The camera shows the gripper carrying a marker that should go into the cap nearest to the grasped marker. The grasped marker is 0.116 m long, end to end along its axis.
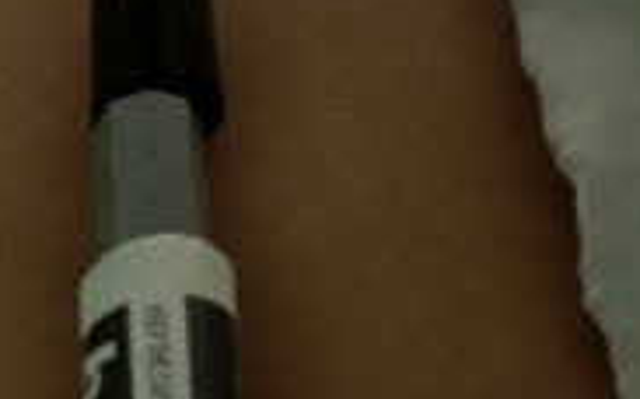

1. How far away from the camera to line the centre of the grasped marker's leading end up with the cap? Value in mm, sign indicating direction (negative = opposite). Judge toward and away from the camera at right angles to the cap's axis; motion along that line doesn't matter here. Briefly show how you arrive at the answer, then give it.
Leading end at (146, 128), cap at (158, 118)
Gap along the axis ≈ 3.3 mm
Pushed straight in, it lands at (145, 108)
Its miss has a component of 12.0 px closer to the camera
Scale that way ≈ 5.46 px/mm
Offset = 12.0 / 5.46 = 2.2 mm
Final answer: +2.2

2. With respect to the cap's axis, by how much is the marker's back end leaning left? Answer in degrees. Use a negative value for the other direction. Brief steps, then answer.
Leading end at (146, 128)
30 mm back along its center line: (158, 320)
If it were straight, that would be at (156, 325)
The difference has a component of 1.4 px right
At about 8.4 px/mm, that's 1.4 / 8.4 = 0.2 mm
Its back end leans asin(0.2 / 30) = 0° that way
Final answer: 0

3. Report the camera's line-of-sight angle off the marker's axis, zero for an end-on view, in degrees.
47
